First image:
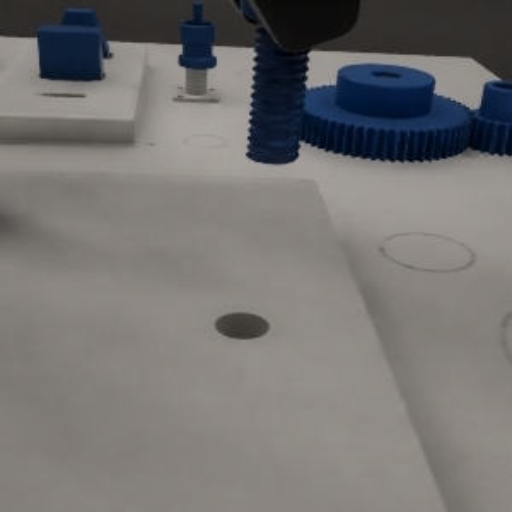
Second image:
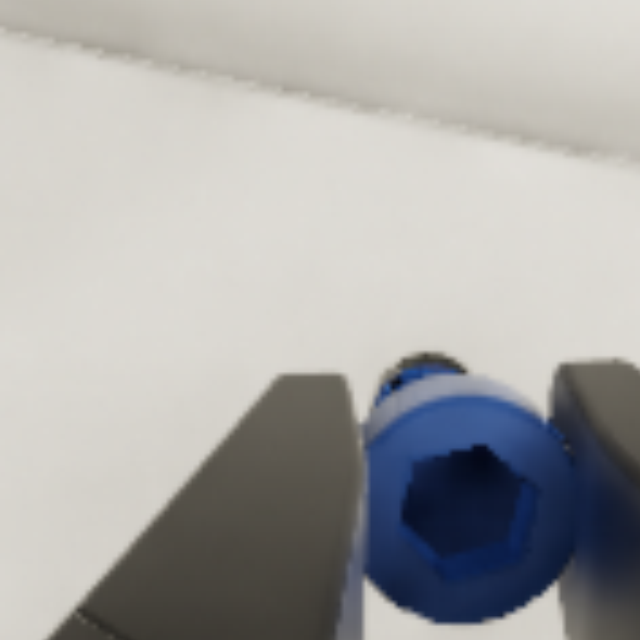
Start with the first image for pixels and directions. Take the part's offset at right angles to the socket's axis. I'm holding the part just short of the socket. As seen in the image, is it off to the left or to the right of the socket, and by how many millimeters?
To the right, 3 mm
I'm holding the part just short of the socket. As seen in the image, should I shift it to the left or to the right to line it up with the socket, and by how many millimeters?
To the left, 3 mm
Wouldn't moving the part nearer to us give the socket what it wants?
Yes
